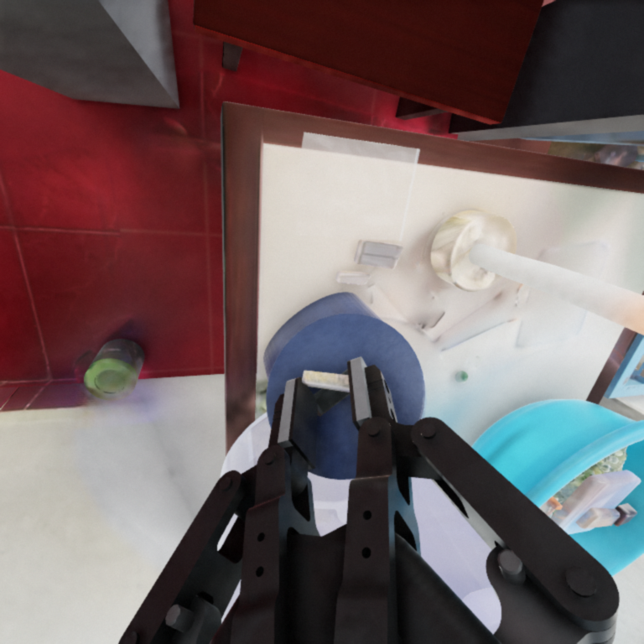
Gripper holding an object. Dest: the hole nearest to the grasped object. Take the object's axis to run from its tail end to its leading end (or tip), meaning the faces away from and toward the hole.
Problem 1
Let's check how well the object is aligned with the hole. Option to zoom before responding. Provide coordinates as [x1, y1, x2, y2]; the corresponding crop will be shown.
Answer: [270, 310, 390, 430]
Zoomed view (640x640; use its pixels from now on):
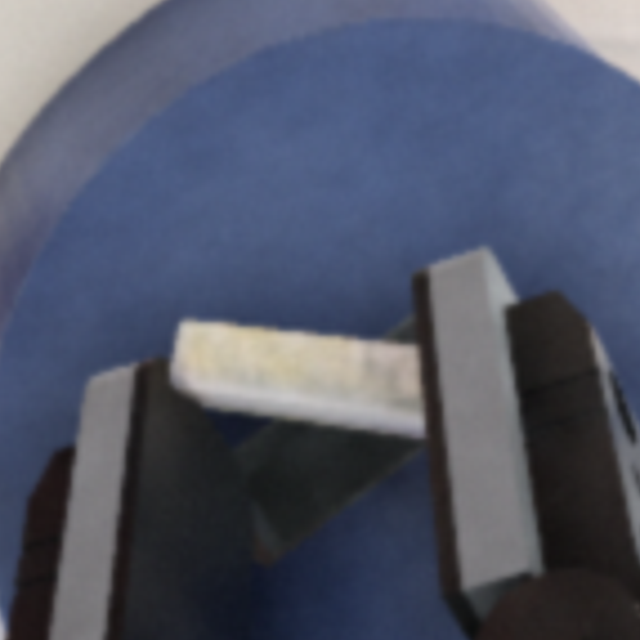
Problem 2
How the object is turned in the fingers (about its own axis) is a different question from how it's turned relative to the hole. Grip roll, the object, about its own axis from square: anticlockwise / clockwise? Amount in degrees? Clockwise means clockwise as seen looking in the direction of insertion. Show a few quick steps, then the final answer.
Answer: Across its leading end, its midline runs from [328, 426] to [339, 362]
Square in the fingers, that would run from [340, 425] to [326, 363]
So it's rolled about 24° clockwise
Final answer: 24 deg clockwise
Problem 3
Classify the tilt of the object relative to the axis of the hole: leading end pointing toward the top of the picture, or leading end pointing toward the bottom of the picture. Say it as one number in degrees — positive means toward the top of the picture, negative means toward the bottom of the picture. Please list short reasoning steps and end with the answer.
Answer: Leading end at [333, 394]
10 mm back along its center line: [298, 369]
If it were straight, that would be at [298, 370]
The difference has a component of 0.4 px toward the top of the picture
At about 11.02 px/mm, that's 0.4 / 11.02 = 0.0 mm
Its tail end leans asin(0.0 / 10) = 0° that way
Final answer: 0
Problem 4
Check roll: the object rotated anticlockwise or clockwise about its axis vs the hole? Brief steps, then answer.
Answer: Across its leading end, its midline runs from [328, 426] to [339, 362]
Matched to the hole, that would run from [351, 420] to [316, 368]
So it's rolled about 44° clockwise
Final answer: clockwise
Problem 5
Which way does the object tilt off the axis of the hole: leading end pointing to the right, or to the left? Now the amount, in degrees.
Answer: 0 deg
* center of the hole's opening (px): [368, 418]
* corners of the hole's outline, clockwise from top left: [218, 468], [462, 283], [523, 367], [272, 557]
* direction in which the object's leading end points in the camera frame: [0.34, 0.38, 0.86]
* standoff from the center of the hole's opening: 10.9 mm
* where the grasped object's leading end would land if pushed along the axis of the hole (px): [368, 417]
